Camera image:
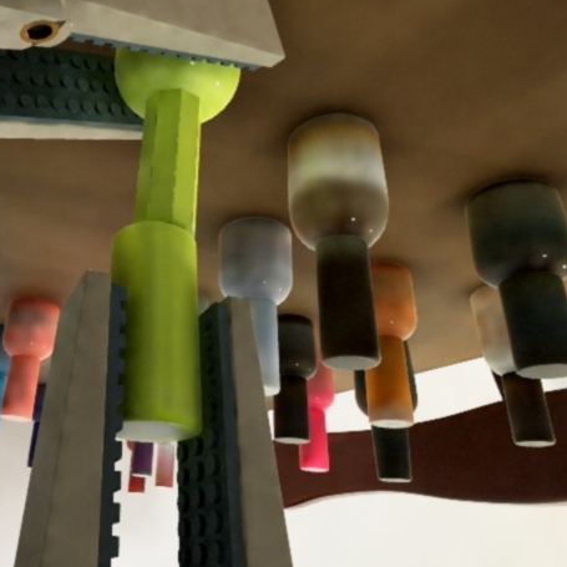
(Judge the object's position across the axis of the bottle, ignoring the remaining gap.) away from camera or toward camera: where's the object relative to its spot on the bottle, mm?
toward camera, 1.6 mm

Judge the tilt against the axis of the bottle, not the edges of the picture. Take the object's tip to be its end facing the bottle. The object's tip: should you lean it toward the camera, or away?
toward

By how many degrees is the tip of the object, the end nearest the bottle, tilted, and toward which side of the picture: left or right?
3° to the left

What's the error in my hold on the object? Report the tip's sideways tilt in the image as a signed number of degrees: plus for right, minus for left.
-3°

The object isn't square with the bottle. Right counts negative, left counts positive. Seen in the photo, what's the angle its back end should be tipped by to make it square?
3°

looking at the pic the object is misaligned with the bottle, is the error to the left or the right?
to the left
